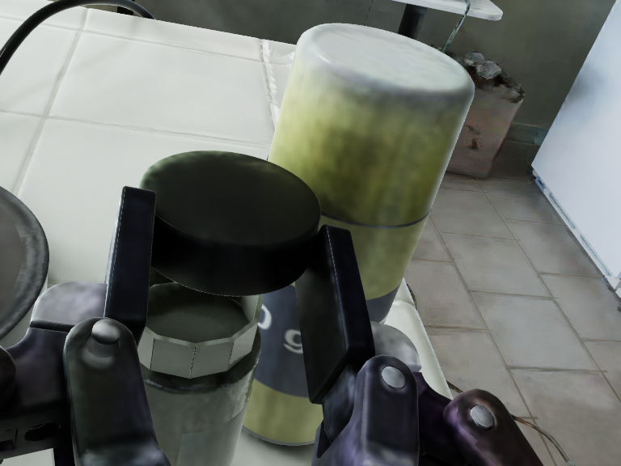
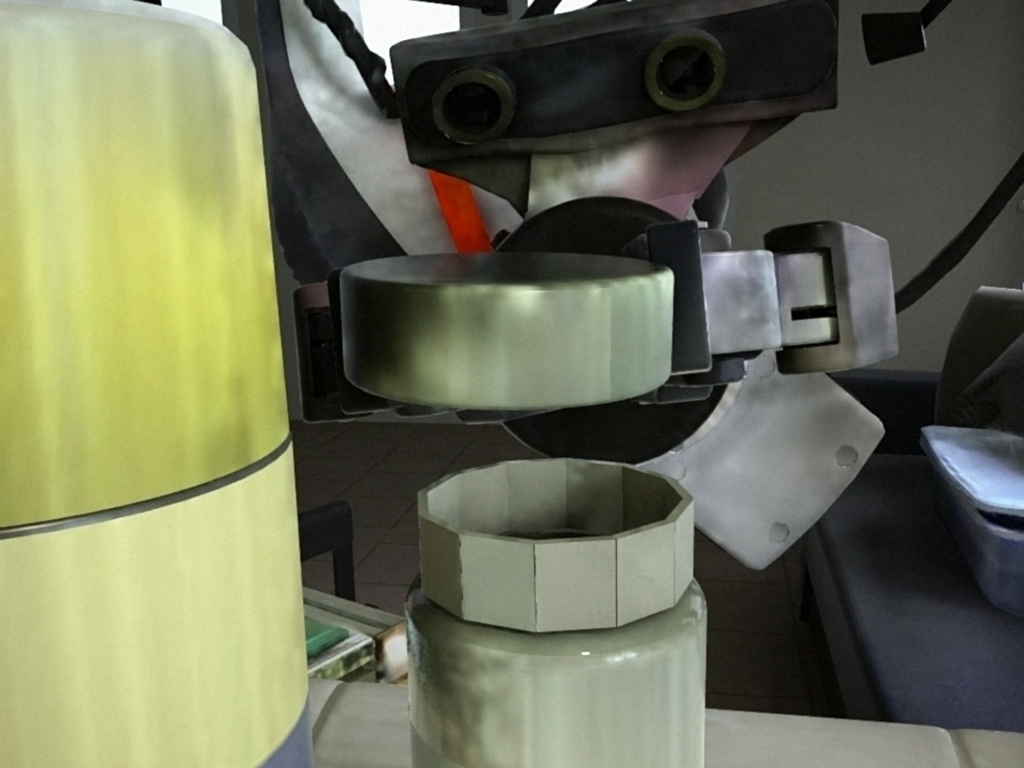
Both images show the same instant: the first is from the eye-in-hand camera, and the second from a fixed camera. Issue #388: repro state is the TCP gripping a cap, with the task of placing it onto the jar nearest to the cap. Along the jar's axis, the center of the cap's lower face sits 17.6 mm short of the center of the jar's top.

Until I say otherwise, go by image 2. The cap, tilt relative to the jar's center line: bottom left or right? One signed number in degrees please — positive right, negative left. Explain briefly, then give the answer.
Bottom at (507, 371)
10 mm back along its center line: (506, 298)
If it were straight, that would be at (505, 298)
The difference has a component of 1.6 px right
At about 7.45 px/mm, that's 1.6 / 7.45 = 0.2 mm
Its rear end leans asin(0.2 / 10) = 1° that way, so its bottom points left
Final answer: -1
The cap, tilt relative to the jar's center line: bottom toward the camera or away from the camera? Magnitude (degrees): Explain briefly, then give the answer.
Bottom at (507, 371)
10 mm back along its center line: (506, 298)
If it were straight, that would be at (505, 298)
The difference has a component of 0.2 px toward the camera
At about 0.82 px/mm, that's 0.2 / 0.82 = 0.2 mm
Its rear end leans asin(0.2 / 10) = 1° that way, so its bottom points away from the camera
Final answer: 1° away
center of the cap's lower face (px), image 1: (224, 241)
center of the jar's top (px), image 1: (192, 293)
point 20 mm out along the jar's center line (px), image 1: (203, 233)
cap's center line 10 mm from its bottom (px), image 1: (229, 208)
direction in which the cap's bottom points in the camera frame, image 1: [-0.20, 0.81, 0.55]
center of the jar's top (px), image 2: (551, 495)
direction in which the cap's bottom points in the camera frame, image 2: [0.00, 0.97, 0.22]
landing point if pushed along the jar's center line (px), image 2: (510, 495)
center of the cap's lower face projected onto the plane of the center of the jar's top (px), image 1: (214, 292)
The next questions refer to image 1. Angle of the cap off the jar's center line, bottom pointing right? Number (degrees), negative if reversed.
2
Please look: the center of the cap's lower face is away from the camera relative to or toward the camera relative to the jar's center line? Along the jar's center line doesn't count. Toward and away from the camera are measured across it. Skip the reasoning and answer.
away
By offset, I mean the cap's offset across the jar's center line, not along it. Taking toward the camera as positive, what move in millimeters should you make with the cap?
1.6 mm
